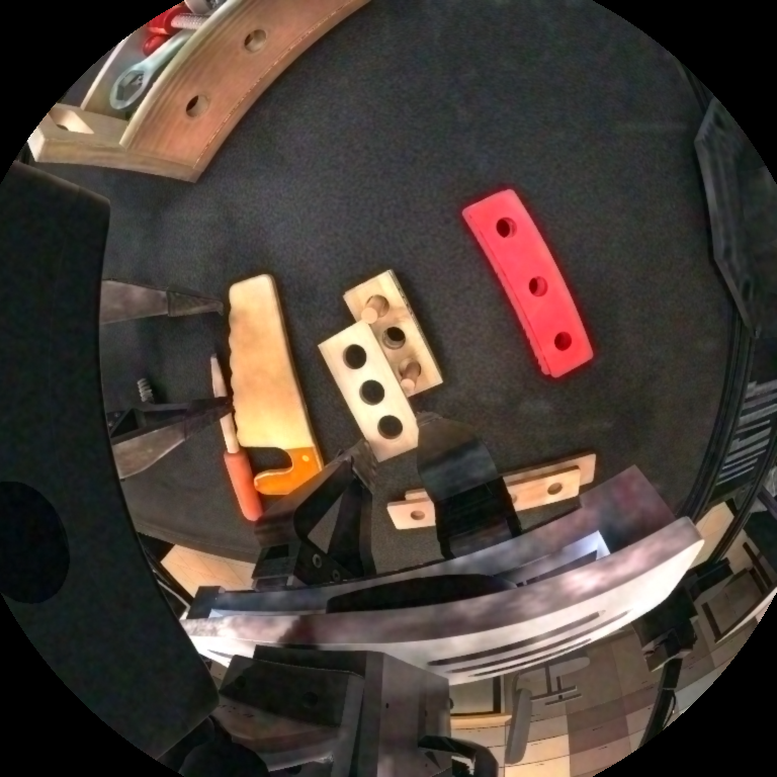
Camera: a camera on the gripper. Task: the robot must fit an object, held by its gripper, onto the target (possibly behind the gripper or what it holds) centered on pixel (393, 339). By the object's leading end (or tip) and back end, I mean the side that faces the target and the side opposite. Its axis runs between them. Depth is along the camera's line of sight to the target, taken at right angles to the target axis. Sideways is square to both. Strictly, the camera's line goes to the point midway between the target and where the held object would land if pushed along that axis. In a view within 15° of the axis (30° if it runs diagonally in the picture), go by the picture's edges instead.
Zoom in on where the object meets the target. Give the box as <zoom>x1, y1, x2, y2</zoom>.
<zoom>240, 240, 520, 520</zoom>
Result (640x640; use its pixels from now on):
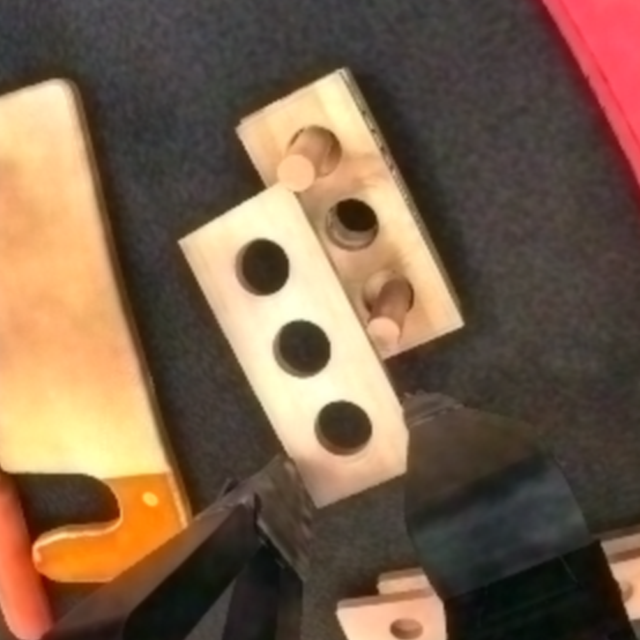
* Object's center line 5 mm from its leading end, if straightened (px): [302, 355]
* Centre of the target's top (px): [351, 226]
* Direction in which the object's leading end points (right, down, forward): [0.18, -0.19, 0.97]
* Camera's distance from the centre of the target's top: 16.7 cm
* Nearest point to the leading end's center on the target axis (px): [339, 250]
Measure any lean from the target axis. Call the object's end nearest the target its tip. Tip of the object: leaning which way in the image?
Right
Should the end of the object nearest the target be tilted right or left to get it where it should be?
left
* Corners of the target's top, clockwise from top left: [232, 126], [339, 69], [465, 326], [362, 368]
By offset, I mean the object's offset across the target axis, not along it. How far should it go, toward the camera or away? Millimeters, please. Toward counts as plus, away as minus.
+24 mm
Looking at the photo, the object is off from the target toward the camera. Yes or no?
No
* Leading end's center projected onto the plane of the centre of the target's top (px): [322, 312]
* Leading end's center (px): [307, 346]
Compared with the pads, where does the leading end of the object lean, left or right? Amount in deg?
0 deg
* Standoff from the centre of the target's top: 21 mm
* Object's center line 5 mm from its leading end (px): [301, 351]
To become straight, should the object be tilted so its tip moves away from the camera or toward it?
It should be tilted so its tip moves toward the camera.
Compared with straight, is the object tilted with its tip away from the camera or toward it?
It's tilted with its tip away from the camera.
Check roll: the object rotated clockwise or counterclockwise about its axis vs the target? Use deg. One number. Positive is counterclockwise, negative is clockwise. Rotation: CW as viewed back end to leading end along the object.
2
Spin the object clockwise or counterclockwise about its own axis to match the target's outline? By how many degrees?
Clockwise, 2 deg
